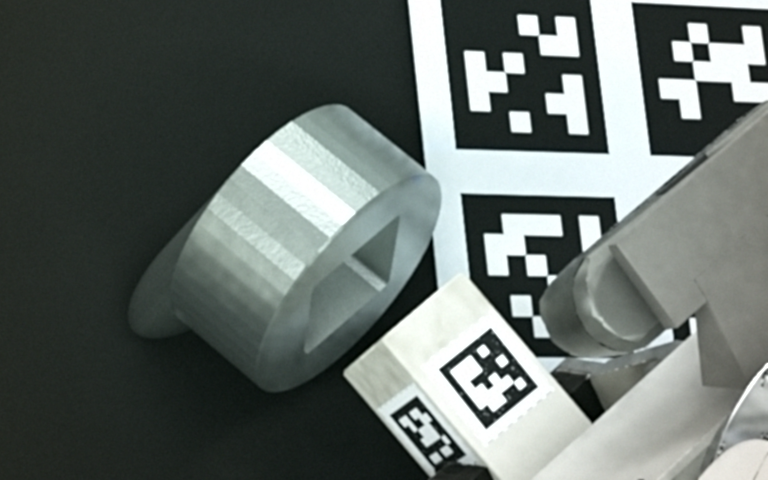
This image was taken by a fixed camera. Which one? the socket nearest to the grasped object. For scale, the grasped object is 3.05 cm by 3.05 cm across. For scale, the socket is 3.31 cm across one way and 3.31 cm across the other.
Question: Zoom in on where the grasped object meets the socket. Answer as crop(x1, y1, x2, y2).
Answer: crop(200, 40, 640, 480)
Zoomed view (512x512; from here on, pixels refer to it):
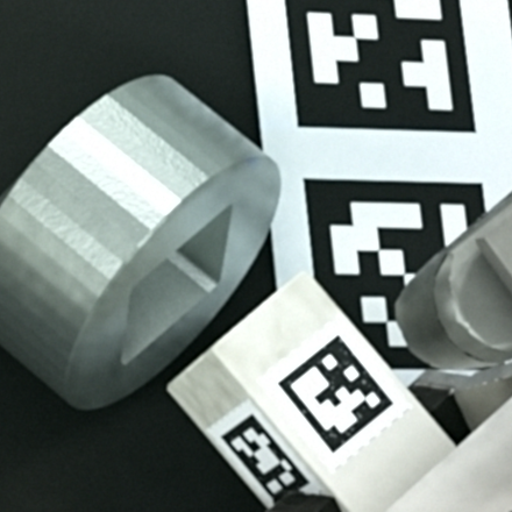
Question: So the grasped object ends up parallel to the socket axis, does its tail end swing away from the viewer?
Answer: No
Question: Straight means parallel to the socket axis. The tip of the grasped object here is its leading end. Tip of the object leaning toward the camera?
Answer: Yes
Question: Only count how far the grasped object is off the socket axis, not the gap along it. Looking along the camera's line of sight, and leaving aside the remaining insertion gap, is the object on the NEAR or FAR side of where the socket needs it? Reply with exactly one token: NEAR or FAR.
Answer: NEAR
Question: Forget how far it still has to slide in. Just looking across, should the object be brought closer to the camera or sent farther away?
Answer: farther away
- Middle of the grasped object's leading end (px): (234, 328)
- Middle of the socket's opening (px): (176, 285)
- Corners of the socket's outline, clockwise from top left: (130, 288), (233, 200), (220, 283), (120, 369)
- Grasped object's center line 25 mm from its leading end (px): (309, 415)
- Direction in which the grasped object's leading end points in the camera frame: [-0.65, -0.76, 0.03]
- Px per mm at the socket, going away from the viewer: 1.5
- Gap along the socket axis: 18.7 mm
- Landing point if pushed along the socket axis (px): (171, 276)
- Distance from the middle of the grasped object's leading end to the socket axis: 6.7 mm
